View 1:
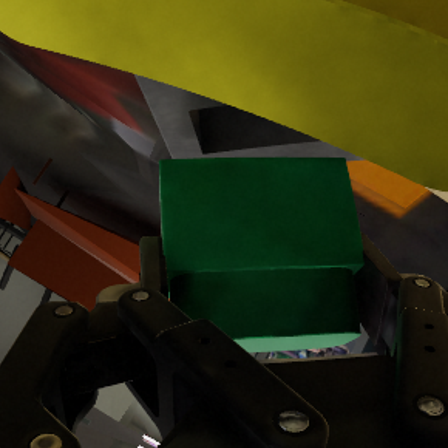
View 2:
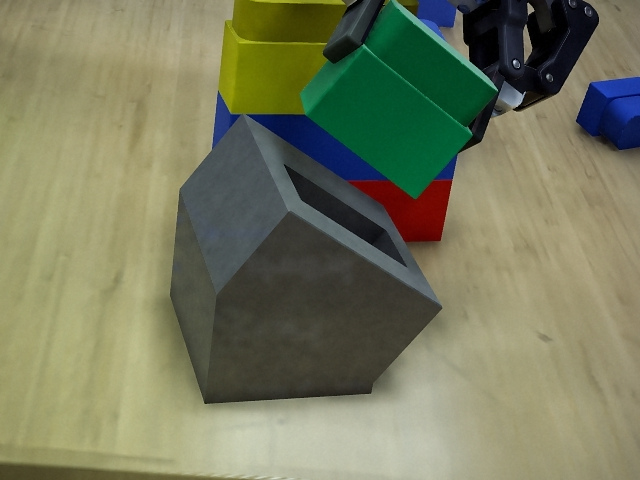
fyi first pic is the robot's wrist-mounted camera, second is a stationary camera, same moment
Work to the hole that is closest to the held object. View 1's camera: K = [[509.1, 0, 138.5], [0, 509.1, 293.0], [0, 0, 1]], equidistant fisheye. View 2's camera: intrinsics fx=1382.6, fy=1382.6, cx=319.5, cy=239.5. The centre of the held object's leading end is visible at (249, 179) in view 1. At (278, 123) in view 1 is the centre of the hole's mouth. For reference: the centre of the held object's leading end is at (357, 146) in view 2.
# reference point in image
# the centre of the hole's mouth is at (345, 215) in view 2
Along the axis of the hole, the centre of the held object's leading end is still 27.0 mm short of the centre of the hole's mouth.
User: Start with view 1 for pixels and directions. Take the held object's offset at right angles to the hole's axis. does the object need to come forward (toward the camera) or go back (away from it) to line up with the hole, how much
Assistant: back, 8.8 mm
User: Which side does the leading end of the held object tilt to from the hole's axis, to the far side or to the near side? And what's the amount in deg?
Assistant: Far side, 1 degree
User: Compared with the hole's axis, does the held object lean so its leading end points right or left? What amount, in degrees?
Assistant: 0 degrees
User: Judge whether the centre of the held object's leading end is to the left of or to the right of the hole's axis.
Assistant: Left
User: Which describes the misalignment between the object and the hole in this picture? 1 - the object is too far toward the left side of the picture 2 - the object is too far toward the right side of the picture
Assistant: 1
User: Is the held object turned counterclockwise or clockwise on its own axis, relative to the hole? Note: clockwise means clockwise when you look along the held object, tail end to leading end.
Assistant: Clockwise
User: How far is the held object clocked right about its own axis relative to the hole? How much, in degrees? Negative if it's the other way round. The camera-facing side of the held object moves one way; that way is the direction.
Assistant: 13
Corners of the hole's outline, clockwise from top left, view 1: (188, 110), (364, 91), (355, 138), (202, 154)
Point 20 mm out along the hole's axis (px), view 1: (285, 168)
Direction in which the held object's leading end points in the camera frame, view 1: [-0.03, -0.96, 0.27]
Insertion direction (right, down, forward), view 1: [-0.02, -0.97, 0.26]
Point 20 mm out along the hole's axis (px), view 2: (374, 182)
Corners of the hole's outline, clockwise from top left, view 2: (282, 163), (386, 230), (408, 268), (301, 200)
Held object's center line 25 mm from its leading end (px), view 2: (394, 103)
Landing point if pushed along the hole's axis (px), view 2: (318, 191)
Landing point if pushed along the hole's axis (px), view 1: (240, 116)
